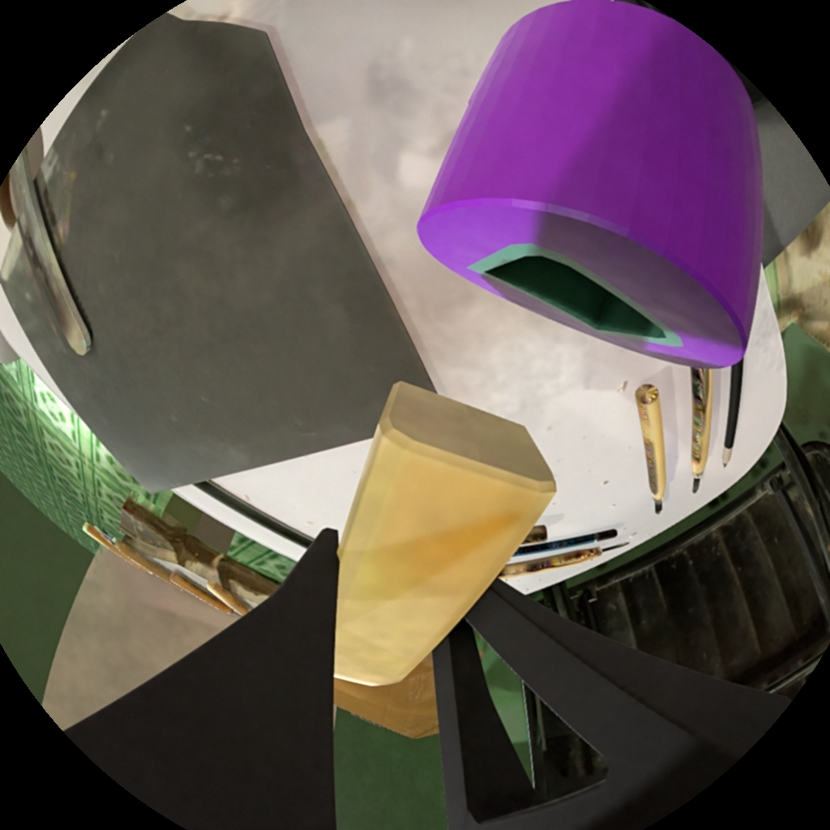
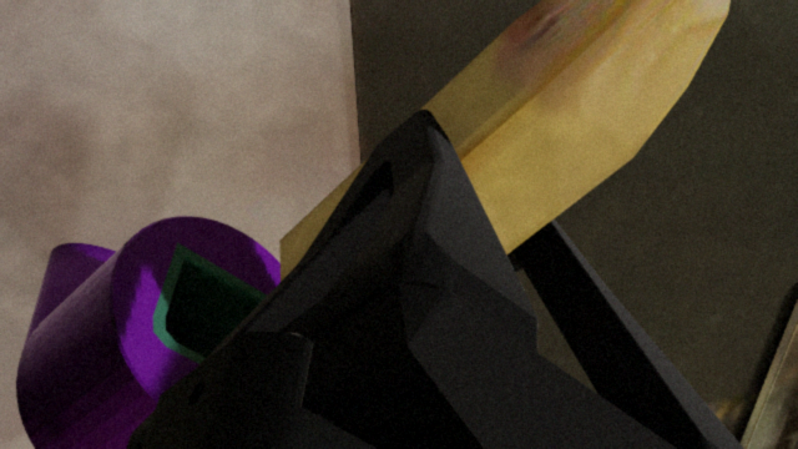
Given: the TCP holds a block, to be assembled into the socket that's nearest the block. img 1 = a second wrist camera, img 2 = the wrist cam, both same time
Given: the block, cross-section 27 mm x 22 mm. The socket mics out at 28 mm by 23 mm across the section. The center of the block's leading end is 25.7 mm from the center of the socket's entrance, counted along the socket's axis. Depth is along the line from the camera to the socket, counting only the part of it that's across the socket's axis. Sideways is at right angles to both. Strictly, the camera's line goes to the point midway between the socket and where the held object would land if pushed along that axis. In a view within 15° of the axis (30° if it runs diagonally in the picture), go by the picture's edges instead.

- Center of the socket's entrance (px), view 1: (577,300)
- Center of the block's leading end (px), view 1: (472,429)
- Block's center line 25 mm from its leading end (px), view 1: (416,541)
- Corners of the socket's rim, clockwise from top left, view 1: (483,271), (541,250), (676,341), (596,329)
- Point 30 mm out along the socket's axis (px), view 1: (512,463)
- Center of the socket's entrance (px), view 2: (224,321)
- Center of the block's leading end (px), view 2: (326,303)
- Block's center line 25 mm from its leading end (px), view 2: (403,239)
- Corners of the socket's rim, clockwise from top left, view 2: (185,255), (279,310), (263,388), (160,333)
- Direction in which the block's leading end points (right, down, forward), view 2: [-0.67, 0.58, 0.47]
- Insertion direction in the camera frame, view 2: [-0.68, 0.48, 0.56]
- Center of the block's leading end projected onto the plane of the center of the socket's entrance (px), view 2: (258,350)
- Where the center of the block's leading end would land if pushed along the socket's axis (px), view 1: (532,270)
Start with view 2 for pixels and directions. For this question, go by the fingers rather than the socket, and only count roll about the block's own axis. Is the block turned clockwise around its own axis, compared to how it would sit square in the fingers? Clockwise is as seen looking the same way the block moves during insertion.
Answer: No
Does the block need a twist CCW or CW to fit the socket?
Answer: It needs a 7° twist CW.
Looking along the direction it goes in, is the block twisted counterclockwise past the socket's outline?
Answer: Yes.
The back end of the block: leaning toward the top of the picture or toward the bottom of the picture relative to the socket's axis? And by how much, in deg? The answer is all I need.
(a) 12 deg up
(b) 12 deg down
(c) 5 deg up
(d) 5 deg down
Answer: c
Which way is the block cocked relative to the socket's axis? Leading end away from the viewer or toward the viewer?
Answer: Toward
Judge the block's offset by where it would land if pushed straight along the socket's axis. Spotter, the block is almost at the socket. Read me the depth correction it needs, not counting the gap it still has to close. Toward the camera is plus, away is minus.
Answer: +4 mm
